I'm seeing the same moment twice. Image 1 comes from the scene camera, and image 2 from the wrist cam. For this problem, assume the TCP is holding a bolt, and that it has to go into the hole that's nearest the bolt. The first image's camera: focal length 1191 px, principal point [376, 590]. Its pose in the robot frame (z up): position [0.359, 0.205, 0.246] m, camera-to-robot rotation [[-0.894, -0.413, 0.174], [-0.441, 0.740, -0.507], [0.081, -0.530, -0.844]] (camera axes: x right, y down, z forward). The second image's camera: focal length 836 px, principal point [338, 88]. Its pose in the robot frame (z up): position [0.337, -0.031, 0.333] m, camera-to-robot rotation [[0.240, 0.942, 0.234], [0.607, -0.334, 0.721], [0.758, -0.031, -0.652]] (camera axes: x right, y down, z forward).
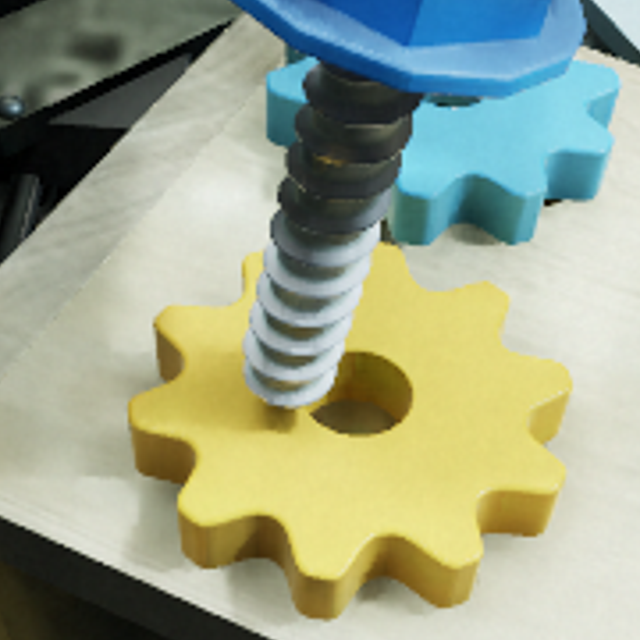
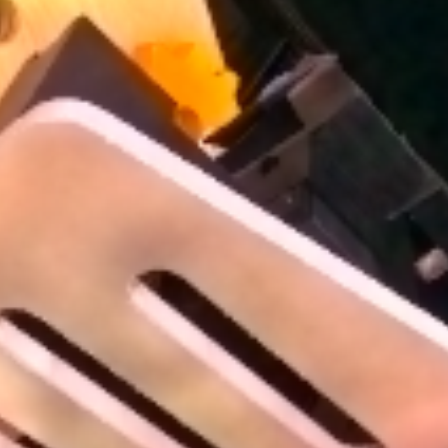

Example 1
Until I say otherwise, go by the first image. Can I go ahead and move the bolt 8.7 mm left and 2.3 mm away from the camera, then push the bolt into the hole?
Not yet. That move goes the wrong way. Swing the bolt's rear end 10° left and 5° towards the camera, pivoting on its leading end. Move the bolt 8.7 mm right and 2.3 mm away from the camera. Then push it straight in.
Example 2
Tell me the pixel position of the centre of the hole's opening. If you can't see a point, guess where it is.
[356, 392]
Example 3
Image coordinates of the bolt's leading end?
[284, 378]
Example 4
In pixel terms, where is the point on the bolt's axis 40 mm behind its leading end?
[371, 59]
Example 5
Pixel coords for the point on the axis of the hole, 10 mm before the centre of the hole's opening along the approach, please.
[362, 333]
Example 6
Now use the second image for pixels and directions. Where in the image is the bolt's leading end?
[214, 143]
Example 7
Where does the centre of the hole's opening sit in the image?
[184, 129]
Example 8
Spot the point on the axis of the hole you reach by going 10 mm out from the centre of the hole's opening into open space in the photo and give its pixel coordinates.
[206, 129]
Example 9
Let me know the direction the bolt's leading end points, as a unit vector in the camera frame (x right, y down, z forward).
[-0.62, 0.10, 0.78]
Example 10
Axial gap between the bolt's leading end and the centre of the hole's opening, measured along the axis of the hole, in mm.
4.1 mm
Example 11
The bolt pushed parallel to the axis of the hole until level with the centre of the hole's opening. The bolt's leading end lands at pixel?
[205, 143]
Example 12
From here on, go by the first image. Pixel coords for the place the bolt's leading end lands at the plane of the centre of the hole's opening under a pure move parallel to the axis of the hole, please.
[283, 401]
